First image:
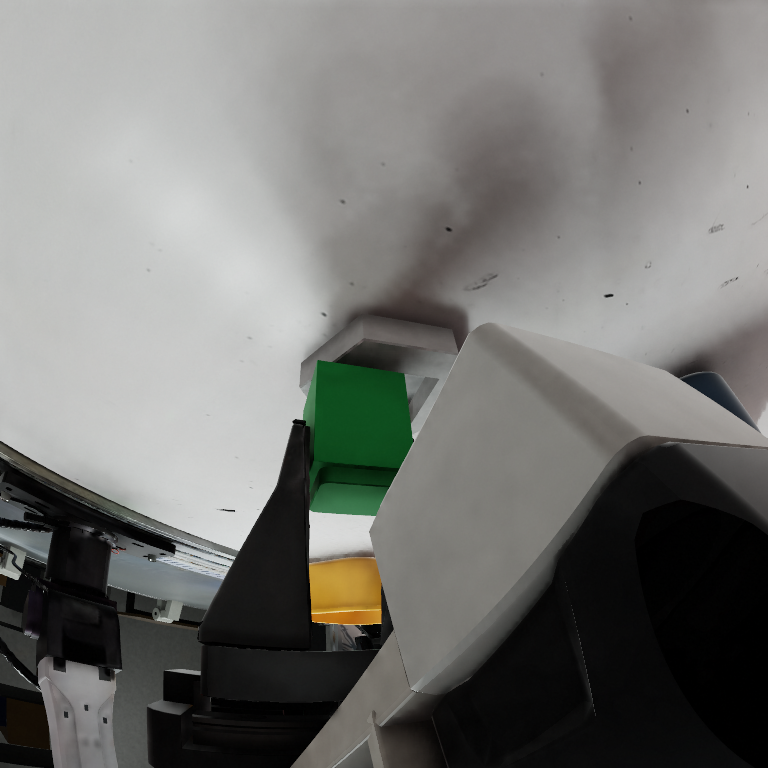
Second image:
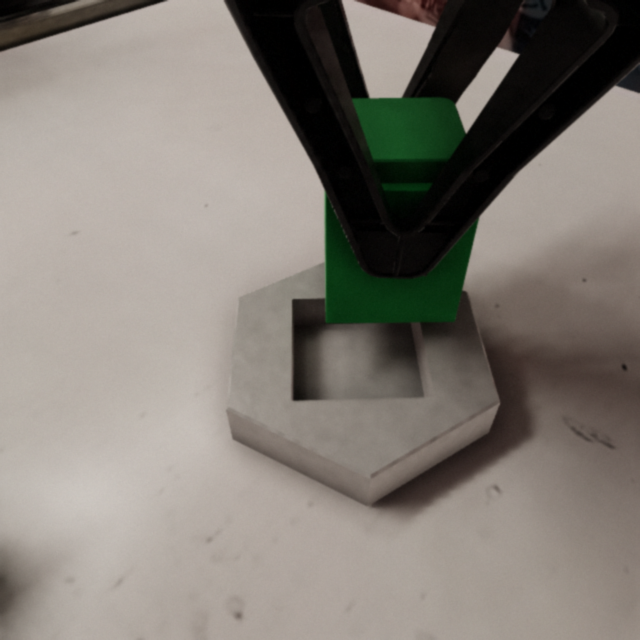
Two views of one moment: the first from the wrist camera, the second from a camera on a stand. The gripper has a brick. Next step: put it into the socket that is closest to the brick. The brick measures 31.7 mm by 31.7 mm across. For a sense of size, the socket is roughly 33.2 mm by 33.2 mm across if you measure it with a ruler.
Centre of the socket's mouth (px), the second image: [357, 344]
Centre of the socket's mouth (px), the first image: [387, 398]
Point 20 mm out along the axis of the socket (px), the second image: [361, 286]
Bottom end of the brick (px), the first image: [350, 393]
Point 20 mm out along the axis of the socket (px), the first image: [391, 440]
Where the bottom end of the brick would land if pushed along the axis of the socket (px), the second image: [383, 294]
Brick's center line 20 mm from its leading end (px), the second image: [391, 217]

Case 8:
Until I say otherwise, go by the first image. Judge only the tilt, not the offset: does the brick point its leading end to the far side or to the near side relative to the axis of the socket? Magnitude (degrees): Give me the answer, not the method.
Near side, 0.1°

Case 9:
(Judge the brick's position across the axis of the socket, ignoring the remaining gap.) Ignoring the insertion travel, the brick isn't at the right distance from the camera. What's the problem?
It's too close to the camera.

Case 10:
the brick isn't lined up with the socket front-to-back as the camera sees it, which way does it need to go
back, away from the camera
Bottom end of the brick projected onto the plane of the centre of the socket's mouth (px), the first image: [350, 381]
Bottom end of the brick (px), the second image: [385, 279]
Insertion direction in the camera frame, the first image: [-0.08, -0.79, 0.61]
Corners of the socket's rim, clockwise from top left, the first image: [357, 367], [439, 378], [411, 423], [339, 416]
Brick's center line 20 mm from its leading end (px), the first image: [352, 439]
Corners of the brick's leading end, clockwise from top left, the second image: [324, 242], [436, 240], [455, 322], [325, 323]

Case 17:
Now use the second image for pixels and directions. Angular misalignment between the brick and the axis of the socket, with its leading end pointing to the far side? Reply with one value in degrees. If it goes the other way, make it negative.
-0.4
